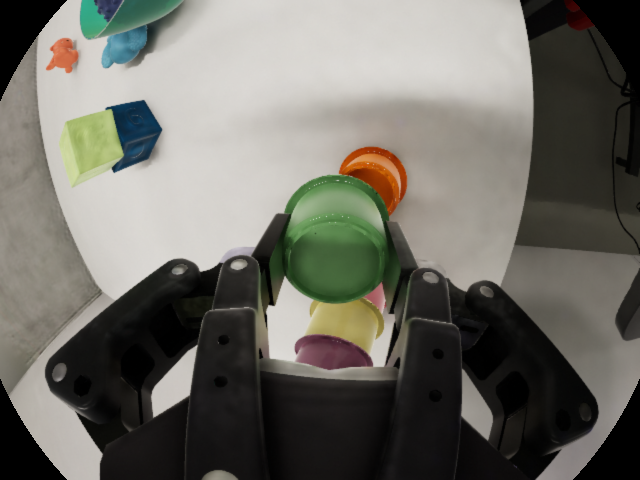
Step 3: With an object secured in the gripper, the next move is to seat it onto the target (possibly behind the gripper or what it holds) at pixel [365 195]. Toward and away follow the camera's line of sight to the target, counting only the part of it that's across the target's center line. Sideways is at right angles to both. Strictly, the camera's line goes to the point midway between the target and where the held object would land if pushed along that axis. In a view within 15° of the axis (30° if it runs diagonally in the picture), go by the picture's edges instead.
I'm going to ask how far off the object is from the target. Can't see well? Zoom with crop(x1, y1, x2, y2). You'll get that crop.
crop(250, 110, 440, 300)
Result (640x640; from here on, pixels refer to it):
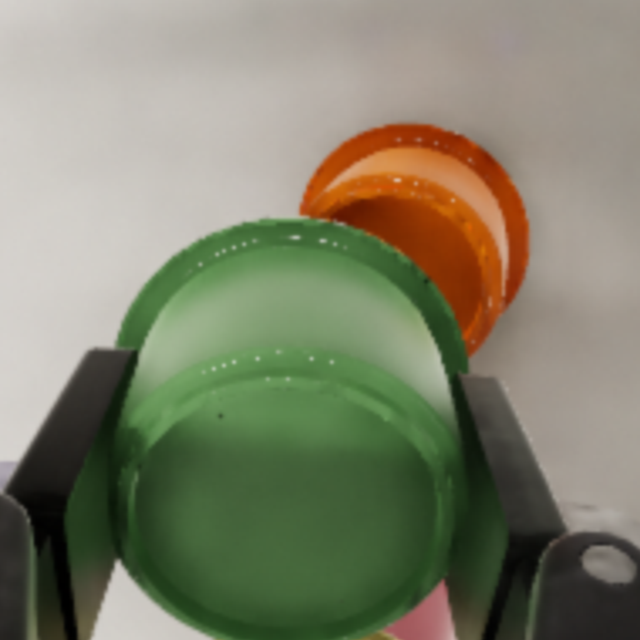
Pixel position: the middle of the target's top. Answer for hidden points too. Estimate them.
(390, 287)
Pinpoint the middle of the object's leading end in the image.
(290, 388)
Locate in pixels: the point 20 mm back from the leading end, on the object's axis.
(287, 456)
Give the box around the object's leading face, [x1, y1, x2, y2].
[115, 214, 466, 532]
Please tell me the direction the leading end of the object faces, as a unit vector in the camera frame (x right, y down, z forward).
[0.08, -0.50, 0.86]
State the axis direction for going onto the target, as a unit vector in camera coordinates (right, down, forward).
[0.32, -0.49, 0.81]
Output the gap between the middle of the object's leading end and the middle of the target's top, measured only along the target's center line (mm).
31.2
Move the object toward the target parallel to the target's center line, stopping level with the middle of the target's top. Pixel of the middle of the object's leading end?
(334, 315)
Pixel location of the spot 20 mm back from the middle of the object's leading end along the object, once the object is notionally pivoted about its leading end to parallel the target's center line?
(250, 454)
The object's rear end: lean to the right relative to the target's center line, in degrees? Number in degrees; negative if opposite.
13
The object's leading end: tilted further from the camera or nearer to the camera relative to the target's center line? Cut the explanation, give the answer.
Further
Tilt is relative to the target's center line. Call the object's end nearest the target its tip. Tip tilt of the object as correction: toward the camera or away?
As correction, the tip should be tilted 7° toward the camera.
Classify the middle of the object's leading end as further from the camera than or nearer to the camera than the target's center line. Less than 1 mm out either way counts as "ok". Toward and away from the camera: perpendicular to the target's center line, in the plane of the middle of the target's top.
Further
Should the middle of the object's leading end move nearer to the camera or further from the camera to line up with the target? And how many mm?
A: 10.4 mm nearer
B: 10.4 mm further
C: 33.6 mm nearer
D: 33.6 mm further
A
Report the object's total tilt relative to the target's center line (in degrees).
14
